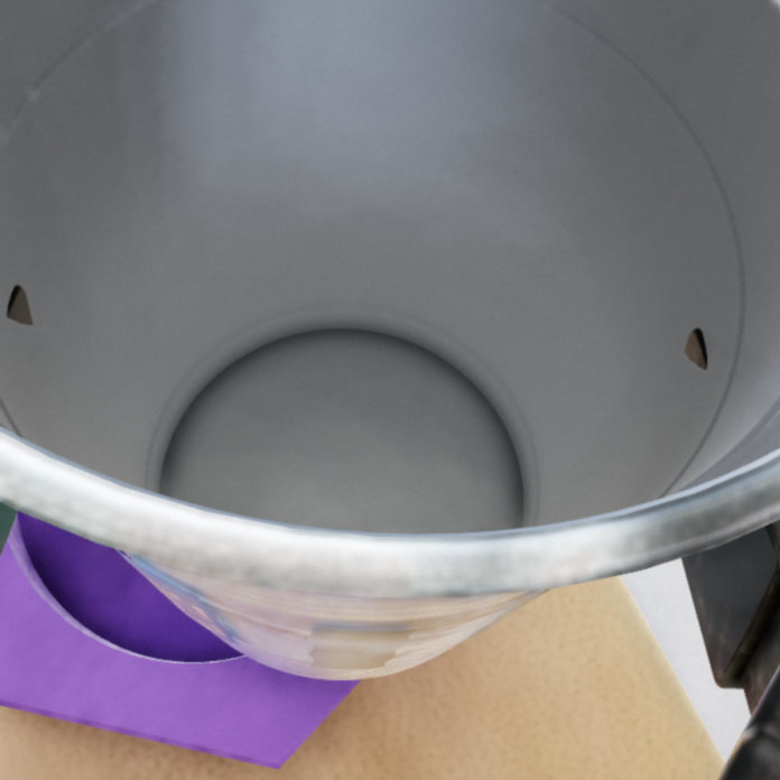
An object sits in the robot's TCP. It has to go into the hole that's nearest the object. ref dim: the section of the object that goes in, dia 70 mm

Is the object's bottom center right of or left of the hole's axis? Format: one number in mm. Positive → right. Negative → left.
25.8

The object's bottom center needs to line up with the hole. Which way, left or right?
left

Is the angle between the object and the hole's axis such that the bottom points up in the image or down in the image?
down

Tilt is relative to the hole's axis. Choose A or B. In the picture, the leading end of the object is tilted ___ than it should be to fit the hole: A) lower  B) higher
A

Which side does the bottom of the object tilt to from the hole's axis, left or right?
right

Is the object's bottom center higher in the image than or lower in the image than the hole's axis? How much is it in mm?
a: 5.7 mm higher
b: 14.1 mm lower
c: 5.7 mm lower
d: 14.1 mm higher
c

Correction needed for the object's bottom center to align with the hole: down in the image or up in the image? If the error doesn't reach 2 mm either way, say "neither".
up

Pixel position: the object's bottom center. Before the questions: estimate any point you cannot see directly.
x=344, y=492

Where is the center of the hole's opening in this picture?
x=201, y=465

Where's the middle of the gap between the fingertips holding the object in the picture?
x=365, y=316

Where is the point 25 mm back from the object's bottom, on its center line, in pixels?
x=349, y=440

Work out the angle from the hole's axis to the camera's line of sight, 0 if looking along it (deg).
10.3°

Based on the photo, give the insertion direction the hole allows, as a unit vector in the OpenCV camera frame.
[-0.19, 0.22, 0.96]

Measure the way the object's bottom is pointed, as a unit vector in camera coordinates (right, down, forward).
[-0.11, 0.39, 0.91]

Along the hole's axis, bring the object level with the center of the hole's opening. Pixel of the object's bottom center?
x=338, y=500

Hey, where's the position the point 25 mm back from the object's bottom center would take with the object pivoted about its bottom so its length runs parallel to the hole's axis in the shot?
x=362, y=468
